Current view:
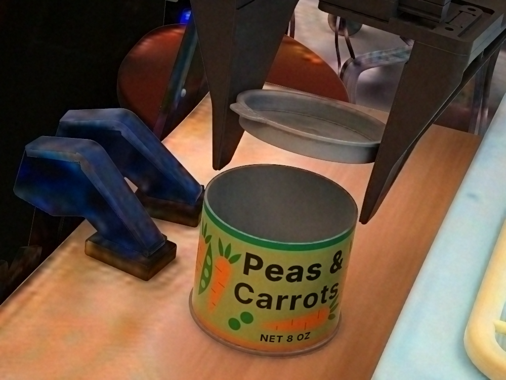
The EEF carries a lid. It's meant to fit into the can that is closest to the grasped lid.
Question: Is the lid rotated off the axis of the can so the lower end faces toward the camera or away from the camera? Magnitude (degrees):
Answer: 13° toward
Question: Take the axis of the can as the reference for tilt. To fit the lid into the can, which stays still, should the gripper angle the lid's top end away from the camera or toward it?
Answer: Angle the top end 13 degrees toward the camera.
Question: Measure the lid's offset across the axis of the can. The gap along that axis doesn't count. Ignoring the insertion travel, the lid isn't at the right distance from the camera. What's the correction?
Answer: Bring it closer to the camera.
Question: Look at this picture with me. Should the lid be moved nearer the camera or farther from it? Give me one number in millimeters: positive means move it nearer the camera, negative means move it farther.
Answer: +7.8 mm
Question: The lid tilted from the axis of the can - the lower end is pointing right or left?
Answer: Left
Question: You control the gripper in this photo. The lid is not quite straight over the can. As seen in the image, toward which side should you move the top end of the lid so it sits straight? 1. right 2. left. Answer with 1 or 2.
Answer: 2
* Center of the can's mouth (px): (281, 202)
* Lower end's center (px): (310, 137)
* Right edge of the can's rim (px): (355, 213)
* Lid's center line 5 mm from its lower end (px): (313, 126)
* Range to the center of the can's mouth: 53.1 cm
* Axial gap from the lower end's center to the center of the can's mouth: 27.0 mm
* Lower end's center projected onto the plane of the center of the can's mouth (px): (301, 195)
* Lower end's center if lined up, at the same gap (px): (290, 143)
